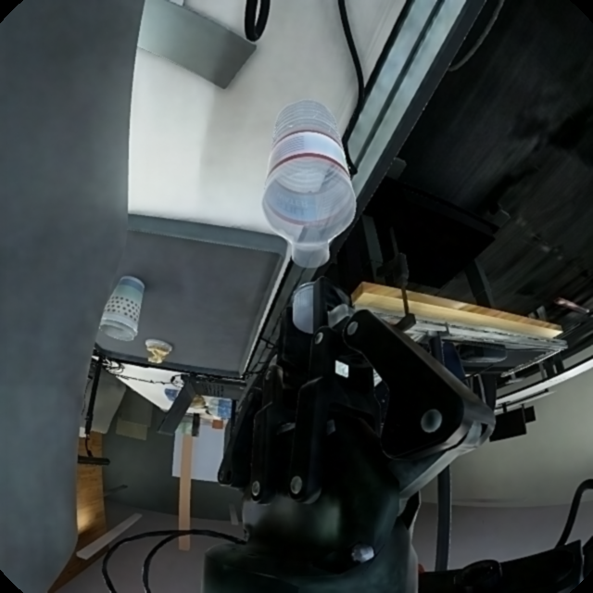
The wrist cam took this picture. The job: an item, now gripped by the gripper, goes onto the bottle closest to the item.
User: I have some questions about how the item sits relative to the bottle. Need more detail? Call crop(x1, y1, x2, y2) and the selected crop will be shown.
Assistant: crop(250, 230, 380, 360)
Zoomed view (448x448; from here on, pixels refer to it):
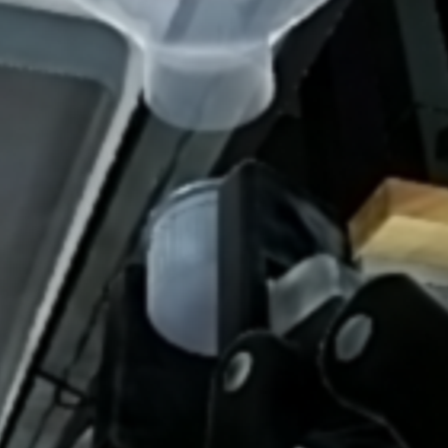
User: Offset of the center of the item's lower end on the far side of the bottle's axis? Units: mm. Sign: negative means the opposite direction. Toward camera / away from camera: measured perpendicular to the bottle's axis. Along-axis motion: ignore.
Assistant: +11.1
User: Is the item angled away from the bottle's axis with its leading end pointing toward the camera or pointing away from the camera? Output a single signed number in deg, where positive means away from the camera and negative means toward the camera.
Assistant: +13.4
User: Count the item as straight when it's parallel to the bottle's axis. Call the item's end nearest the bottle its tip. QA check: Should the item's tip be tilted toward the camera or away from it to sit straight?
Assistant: The tip should be tilted 13.4° toward the camera.
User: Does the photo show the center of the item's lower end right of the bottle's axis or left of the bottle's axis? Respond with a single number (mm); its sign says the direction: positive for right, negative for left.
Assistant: +1.9
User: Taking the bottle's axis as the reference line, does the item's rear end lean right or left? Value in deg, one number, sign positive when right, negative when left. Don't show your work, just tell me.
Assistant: +0.8
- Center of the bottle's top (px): [207, 40]
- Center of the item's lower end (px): [224, 236]
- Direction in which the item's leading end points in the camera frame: [0.01, -0.71, 0.70]
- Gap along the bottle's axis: 34.6 mm
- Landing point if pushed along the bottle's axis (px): [219, 79]
